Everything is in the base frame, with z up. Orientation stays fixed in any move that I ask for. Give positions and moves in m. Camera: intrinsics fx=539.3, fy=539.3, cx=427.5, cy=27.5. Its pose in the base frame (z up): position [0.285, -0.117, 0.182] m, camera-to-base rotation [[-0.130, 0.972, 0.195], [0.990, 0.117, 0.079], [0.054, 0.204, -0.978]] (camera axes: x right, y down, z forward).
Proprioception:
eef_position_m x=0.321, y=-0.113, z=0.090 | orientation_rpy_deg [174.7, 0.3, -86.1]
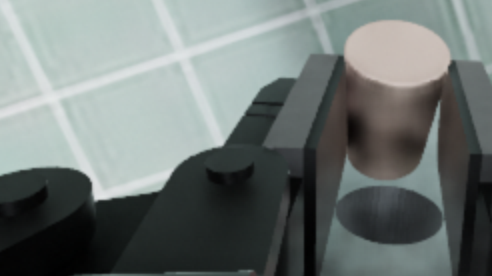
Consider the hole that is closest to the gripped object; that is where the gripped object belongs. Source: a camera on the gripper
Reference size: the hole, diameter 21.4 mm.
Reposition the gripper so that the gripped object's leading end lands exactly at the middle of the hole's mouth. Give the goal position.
x=0.331, y=-0.111, z=0.097

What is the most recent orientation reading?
[174.7, 0.3, -86.1]

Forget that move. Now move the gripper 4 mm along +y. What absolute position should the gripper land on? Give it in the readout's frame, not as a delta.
x=0.321, y=-0.109, z=0.090
